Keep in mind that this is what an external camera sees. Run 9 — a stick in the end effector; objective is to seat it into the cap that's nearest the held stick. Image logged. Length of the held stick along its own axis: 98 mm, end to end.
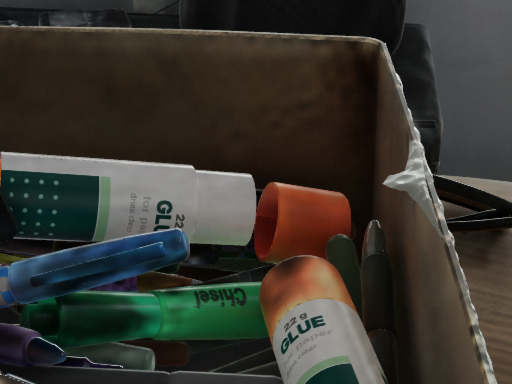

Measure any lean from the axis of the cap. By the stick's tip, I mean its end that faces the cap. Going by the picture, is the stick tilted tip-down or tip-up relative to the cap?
tip-up

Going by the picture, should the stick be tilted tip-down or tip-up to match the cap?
tip-down

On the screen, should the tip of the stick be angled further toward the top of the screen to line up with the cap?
No

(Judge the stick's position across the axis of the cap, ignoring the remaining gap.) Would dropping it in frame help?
Yes

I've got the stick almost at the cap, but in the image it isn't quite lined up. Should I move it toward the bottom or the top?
bottom

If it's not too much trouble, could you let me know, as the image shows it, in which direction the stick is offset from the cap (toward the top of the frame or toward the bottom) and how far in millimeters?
Toward the top of the frame, 3.0 mm
